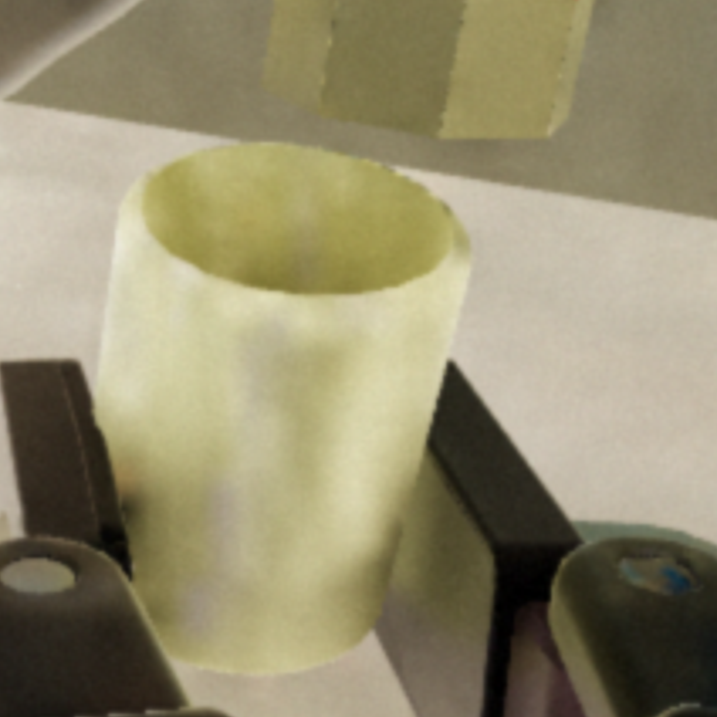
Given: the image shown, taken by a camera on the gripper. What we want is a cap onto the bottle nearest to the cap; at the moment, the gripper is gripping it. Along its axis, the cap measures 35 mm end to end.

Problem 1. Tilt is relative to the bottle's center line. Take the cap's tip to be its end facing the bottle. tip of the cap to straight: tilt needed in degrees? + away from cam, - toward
+14°
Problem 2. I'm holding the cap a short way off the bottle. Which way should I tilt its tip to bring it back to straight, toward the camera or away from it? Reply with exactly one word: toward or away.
away
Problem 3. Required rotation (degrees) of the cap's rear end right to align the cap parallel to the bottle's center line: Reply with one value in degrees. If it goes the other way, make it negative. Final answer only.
0
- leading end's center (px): (295, 214)
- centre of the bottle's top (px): (413, 103)
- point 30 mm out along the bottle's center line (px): (339, 495)
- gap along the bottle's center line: 9.0 mm
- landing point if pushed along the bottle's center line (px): (316, 91)
